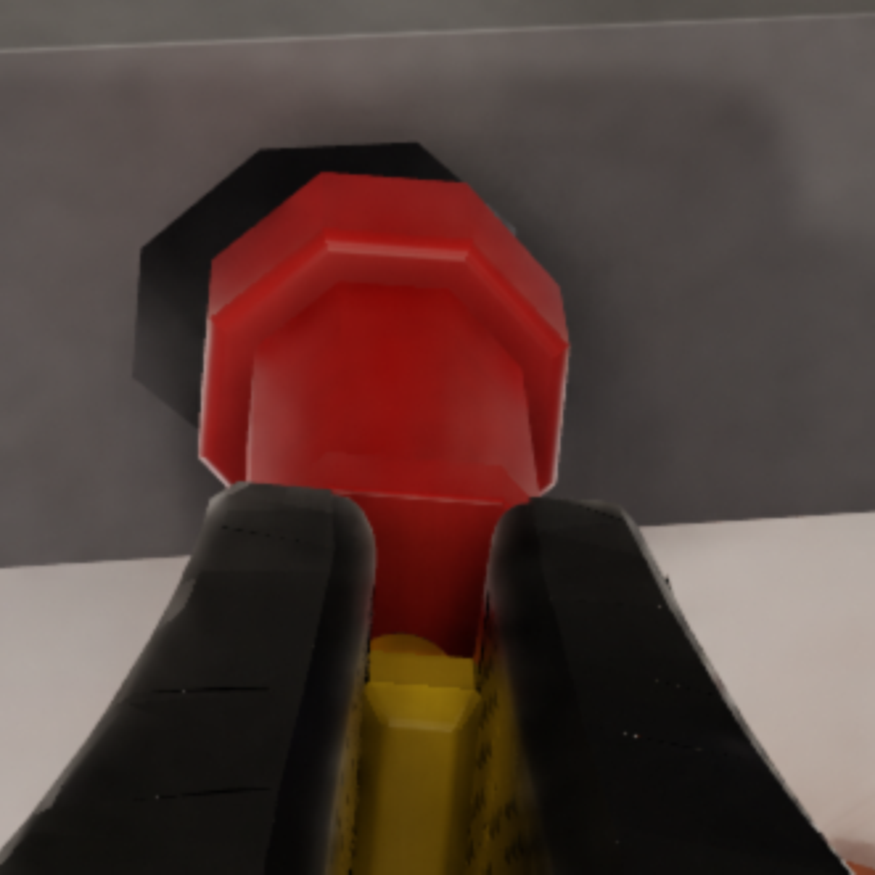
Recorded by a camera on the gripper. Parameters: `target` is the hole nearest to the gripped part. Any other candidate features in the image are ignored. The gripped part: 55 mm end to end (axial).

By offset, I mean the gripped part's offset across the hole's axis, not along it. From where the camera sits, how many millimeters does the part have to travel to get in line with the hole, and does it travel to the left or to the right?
2 mm, to the left

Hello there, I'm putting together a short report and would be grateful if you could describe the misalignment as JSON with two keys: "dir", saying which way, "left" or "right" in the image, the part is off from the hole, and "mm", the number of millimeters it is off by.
{"dir": "right", "mm": 2}

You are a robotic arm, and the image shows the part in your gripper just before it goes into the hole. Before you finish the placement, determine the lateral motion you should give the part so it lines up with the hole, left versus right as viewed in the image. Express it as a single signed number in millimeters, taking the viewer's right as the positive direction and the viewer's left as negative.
-2 mm

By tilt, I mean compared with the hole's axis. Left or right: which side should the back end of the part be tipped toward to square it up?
Right

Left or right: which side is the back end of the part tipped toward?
Left

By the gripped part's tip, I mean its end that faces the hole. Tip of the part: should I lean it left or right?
Left.

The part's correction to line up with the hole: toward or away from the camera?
Away

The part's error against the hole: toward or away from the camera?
Toward

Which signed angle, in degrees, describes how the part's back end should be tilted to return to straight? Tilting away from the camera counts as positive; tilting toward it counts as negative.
+17°

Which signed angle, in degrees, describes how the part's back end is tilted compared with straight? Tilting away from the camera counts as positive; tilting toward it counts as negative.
-17°

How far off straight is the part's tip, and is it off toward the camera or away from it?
17°, away from the camera
